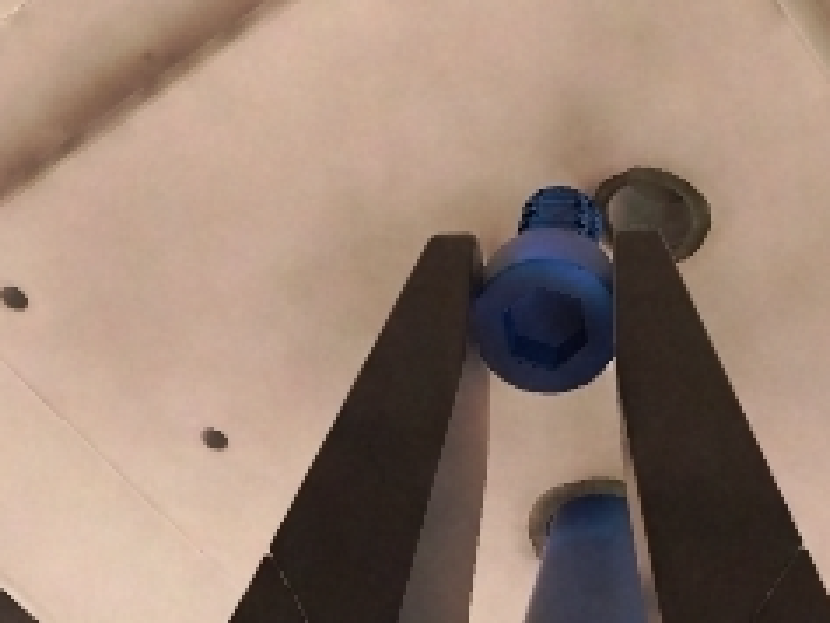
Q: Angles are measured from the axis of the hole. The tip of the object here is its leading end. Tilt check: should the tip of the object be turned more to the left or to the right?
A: right

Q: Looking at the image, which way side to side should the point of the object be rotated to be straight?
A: Right

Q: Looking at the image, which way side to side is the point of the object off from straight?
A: Left

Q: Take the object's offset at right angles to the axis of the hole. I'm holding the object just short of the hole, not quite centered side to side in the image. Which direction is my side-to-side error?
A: Leftward.

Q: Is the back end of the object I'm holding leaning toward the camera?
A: Yes.
